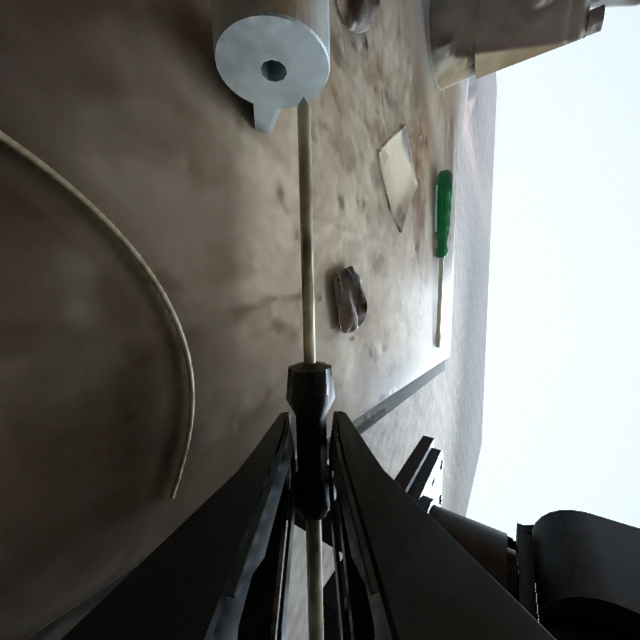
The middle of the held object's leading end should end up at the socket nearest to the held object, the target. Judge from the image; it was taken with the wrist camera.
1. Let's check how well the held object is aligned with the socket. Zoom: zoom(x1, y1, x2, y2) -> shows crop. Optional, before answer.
zoom(210, 20, 380, 190)
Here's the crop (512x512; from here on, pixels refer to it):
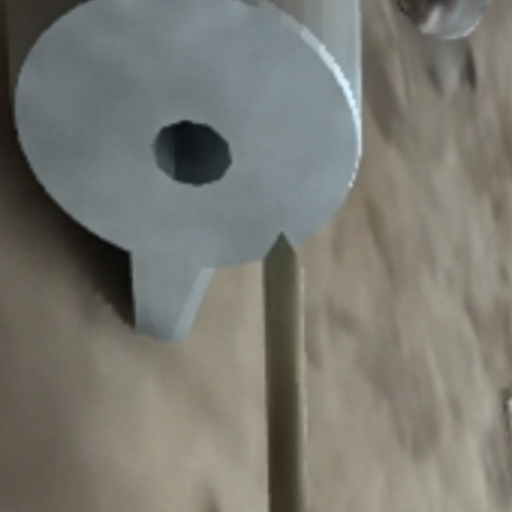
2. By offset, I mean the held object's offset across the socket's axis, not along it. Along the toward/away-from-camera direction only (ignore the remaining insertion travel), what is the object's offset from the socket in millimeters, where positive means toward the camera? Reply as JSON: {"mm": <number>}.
{"mm": -2}
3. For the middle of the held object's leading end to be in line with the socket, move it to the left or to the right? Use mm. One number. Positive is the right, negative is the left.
-8
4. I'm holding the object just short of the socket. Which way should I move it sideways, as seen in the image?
Left.
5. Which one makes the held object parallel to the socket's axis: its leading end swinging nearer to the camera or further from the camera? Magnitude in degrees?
Further, 1.1°
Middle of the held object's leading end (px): (281, 230)
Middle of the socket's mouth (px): (192, 154)
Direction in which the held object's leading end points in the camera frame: [-0.02, -0.99, -0.11]
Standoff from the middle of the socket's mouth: 5 mm
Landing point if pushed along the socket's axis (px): (280, 173)
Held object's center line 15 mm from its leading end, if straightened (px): (285, 395)
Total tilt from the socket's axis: 1.1°
